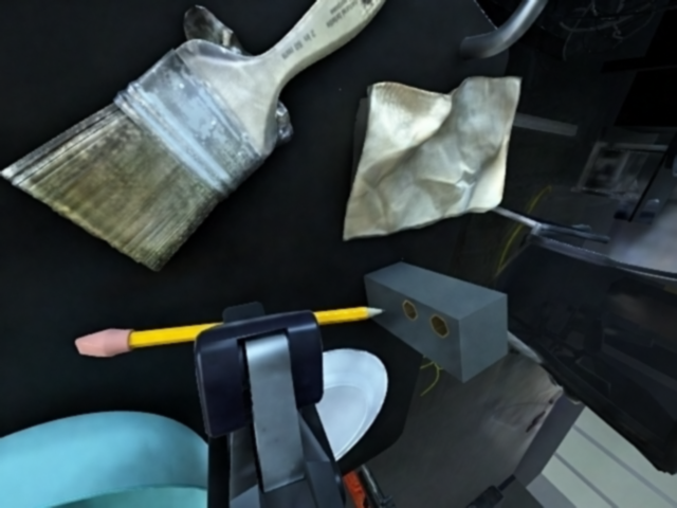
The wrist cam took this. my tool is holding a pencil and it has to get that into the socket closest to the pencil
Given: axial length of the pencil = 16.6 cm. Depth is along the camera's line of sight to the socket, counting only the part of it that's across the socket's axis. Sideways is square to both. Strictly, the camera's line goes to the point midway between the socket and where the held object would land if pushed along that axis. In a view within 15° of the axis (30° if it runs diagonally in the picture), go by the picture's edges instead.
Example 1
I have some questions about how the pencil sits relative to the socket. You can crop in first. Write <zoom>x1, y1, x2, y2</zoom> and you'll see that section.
<zoom>350, 240, 460, 350</zoom>
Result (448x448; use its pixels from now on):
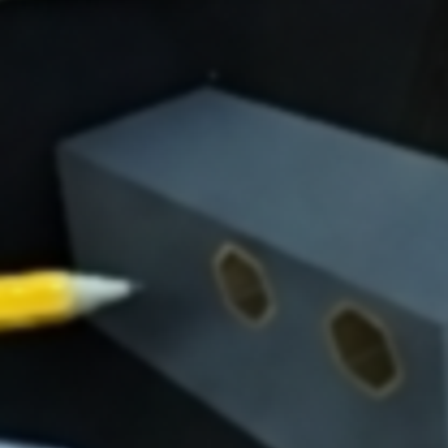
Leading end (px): [142, 286]
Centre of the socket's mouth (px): [243, 285]
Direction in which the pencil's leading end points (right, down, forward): [0.96, -0.05, 0.27]
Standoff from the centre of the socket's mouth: 17.8 mm
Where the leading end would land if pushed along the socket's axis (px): [228, 248]
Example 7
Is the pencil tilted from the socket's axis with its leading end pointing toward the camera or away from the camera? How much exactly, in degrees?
Toward, 2°
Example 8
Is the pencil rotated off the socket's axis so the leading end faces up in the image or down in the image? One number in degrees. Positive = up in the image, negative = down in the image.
-16
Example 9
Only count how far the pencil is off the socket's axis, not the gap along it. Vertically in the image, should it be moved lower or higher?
Lower
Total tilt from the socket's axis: 16°
